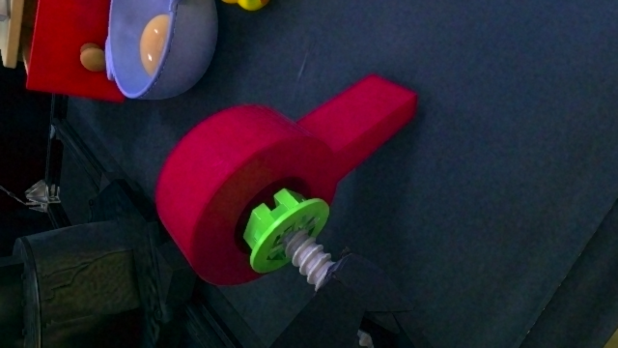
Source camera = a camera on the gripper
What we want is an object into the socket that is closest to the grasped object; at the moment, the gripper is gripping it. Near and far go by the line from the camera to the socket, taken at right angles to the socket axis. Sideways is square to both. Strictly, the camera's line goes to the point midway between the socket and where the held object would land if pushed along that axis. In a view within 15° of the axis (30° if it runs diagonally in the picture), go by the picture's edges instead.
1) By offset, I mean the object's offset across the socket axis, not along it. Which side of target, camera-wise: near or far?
Near.
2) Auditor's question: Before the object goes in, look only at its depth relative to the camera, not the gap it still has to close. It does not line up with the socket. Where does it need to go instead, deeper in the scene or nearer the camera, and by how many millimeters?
Deeper in the scene, 7.6 mm
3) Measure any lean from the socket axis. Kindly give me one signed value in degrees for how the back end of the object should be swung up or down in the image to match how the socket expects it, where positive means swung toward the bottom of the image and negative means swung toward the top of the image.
-3.9°
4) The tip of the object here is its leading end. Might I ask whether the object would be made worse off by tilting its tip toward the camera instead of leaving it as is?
Yes
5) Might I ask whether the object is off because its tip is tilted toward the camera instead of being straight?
Yes
